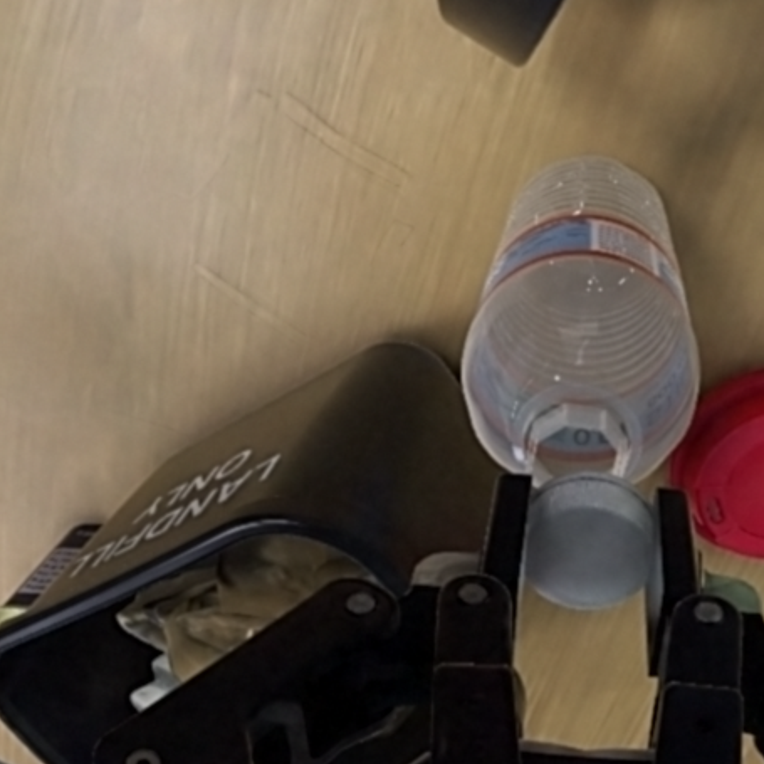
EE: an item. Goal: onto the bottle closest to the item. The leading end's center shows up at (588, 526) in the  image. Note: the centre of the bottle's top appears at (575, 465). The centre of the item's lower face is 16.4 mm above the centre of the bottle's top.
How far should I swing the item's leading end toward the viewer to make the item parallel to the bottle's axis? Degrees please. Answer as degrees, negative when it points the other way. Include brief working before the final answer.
Leading end at (588, 526)
10 mm back along its center line: (587, 554)
If it were straight, that would be at (587, 553)
The difference has a component of 0.6 px away from the viewer
At about 3.88 px/mm, that's 0.6 / 3.88 = 0.2 mm
Its rear end leans asin(0.2 / 10) = 1° that way, so its leading end points toward the viewer
Answer: -1
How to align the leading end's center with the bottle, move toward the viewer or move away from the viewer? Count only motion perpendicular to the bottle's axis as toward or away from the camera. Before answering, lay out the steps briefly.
Leading end at (588, 526), bottle at (575, 465)
Gap along the axis ≈ 16.4 mm
Pushed straight on, it lands at (589, 486)
Its miss has a component of 20.8 px away from the viewer
Scale that way ≈ 3.71 px/mm
Offset = 20.8 / 3.71 = 5.6 mm
Answer: Toward
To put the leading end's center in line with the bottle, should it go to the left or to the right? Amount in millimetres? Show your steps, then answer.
Leading end at (588, 526), bottle at (575, 465)
Gap along the axis ≈ 16.4 mm
Pushed straight on, it lands at (589, 486)
Its miss has a component of 14.8 px to the right
Scale that way ≈ 4.42 px/mm
Offset = 14.8 / 4.42 = 3.3 mm
Answer: Left, 3.3 mm
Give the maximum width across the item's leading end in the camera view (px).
136 px
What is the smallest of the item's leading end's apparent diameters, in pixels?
108 px
